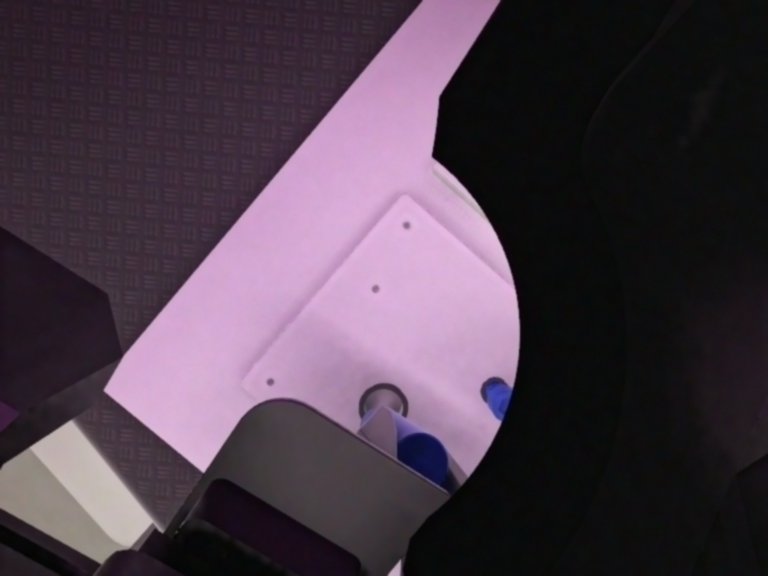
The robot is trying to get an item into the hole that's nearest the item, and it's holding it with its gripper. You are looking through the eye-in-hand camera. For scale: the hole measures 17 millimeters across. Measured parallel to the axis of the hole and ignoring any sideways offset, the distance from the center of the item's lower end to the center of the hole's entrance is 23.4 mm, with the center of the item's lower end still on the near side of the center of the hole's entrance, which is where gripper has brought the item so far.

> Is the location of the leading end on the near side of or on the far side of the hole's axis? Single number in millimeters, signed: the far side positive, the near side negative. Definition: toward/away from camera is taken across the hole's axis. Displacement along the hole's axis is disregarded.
-1.1

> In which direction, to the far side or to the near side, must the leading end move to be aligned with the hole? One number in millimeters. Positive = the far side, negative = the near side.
1.1

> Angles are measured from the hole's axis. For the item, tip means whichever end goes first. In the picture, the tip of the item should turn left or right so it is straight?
right

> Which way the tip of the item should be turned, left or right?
It should be turned to the right.

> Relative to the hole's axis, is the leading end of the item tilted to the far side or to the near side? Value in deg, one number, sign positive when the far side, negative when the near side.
12

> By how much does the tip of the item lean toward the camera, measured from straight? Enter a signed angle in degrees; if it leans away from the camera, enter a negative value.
-12°

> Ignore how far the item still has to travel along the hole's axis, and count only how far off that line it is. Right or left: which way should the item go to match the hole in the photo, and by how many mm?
Right, 1.1 mm

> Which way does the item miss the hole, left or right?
left
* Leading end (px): (380, 427)
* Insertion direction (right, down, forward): [0.00, -0.06, 1.00]
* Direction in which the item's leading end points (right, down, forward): [-0.21, 0.15, 0.97]
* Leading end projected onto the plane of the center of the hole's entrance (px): (380, 405)
